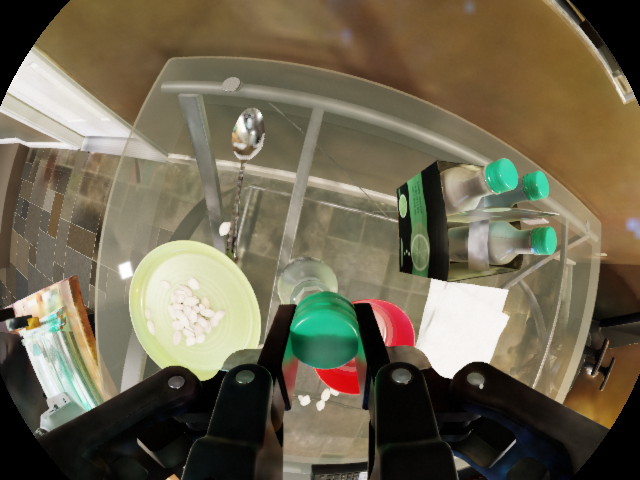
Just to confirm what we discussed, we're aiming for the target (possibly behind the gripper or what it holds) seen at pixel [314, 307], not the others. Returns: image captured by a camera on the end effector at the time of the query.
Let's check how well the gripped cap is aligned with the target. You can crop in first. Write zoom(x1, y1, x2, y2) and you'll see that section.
zoom(280, 260, 420, 400)
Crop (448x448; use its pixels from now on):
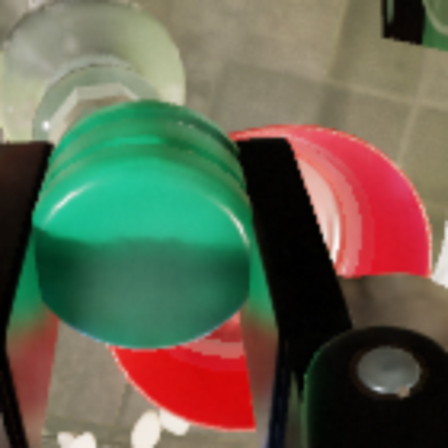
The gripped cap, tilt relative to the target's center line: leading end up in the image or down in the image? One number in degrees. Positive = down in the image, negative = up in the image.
-13
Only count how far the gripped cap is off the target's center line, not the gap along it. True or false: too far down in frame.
False
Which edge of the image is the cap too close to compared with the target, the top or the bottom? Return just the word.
top
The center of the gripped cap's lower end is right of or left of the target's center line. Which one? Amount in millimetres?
2.2 mm right
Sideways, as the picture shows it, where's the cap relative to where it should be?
Too far right
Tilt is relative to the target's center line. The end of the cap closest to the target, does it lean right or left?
It leans right.
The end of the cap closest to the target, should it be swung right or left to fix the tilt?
It should be swung left.
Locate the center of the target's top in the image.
[109, 153]
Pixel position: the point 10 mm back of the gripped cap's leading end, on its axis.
[144, 235]
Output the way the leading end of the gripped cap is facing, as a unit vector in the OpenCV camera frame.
[0.04, -0.18, 0.98]
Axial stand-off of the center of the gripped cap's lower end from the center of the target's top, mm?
Unclear when looking along the axis: about 22 to 36 mm. A side view would help.
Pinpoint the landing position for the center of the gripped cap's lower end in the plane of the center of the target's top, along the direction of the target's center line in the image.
[122, 134]
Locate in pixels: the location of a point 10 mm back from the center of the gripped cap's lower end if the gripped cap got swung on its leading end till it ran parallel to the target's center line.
[157, 217]
